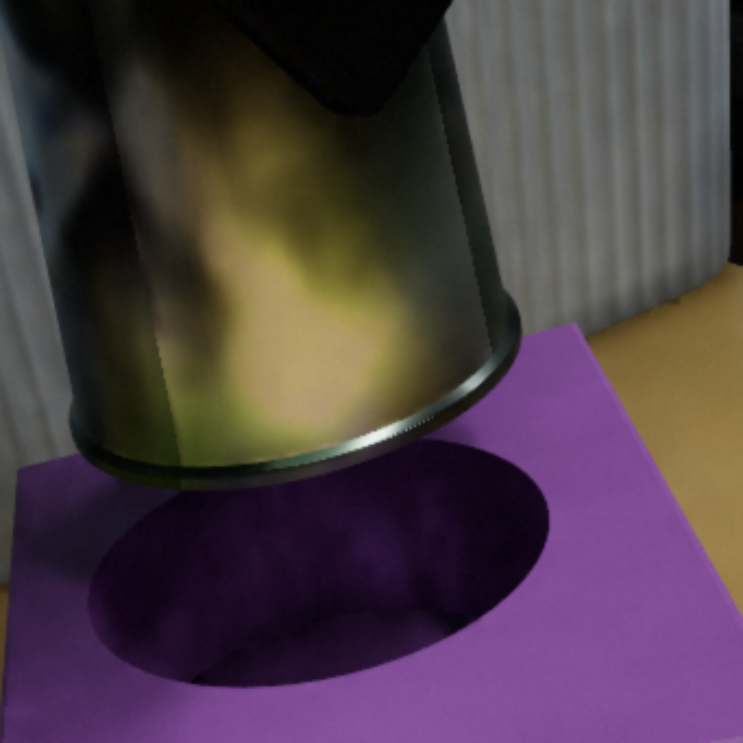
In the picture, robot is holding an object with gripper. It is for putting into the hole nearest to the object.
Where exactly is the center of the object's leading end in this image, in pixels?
(285, 373)
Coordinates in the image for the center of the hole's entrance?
(306, 553)
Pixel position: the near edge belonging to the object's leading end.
(311, 477)
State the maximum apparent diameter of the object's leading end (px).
463 px
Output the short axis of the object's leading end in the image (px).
194 px
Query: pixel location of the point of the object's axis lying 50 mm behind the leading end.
(219, 53)
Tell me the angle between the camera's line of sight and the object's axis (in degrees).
64 degrees
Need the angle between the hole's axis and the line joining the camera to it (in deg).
59 degrees
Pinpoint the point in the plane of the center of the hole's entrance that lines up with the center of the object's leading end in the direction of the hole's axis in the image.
(313, 493)
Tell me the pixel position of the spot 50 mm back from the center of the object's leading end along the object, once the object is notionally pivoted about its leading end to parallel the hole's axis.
(211, 54)
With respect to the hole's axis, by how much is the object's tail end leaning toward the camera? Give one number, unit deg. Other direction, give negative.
1
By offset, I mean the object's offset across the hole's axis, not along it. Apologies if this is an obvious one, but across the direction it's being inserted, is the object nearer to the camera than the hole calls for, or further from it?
further
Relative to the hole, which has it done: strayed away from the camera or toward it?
away
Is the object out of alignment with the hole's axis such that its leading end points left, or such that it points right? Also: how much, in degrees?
left, 1 degree
